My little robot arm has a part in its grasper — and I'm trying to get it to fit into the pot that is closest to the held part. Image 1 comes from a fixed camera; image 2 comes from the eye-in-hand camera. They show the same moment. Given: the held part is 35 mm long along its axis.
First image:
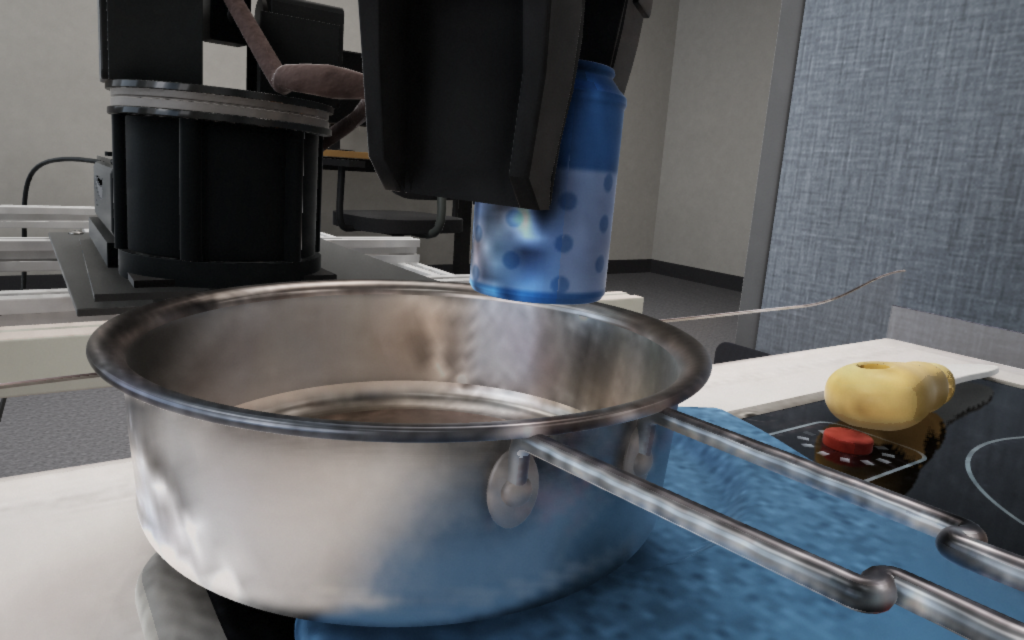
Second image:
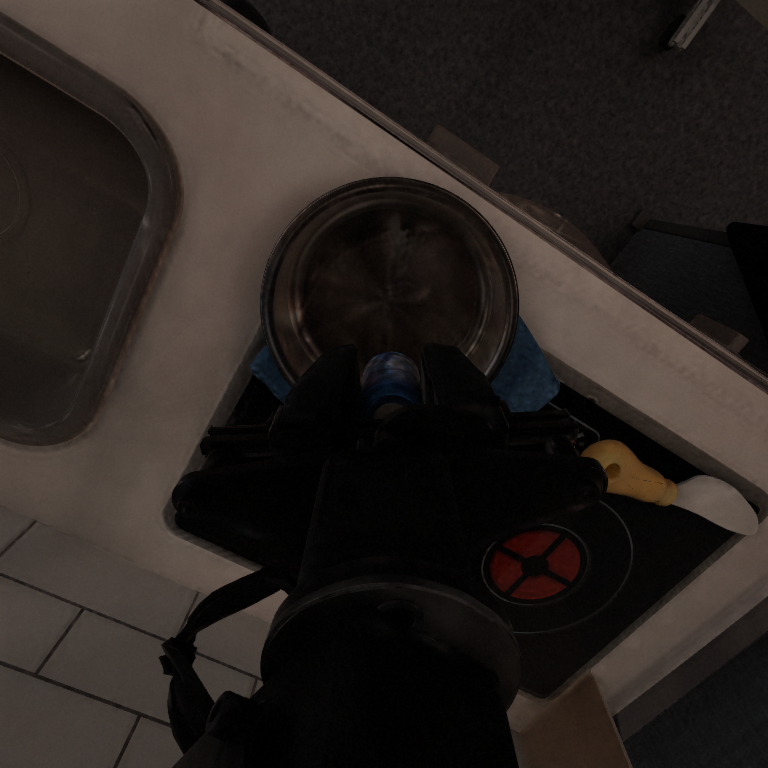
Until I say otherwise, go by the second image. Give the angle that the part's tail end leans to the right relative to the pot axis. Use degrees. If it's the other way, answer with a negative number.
0.9
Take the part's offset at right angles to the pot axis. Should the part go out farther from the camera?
No
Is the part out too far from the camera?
Yes
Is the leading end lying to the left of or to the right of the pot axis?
Right
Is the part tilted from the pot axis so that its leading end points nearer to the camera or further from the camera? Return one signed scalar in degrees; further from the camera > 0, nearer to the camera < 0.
-0.3
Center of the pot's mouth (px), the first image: [415, 326]
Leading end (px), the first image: [536, 292]
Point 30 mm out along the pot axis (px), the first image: [422, 148]
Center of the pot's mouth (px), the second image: [388, 316]
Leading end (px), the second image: [391, 377]
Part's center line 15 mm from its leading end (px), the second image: [391, 394]
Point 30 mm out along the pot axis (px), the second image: [387, 341]
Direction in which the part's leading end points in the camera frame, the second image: [0.01, -0.40, 0.92]
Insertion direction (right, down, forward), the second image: [0.02, -0.40, 0.92]
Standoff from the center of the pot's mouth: 8.7 mm
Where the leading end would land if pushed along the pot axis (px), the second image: [391, 369]
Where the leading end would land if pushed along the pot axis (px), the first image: [532, 345]
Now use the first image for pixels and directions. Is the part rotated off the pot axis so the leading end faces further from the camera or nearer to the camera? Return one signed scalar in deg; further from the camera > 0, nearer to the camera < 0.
-0.7
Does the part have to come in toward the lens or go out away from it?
out
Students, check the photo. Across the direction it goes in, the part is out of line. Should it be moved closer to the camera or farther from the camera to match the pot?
Farther
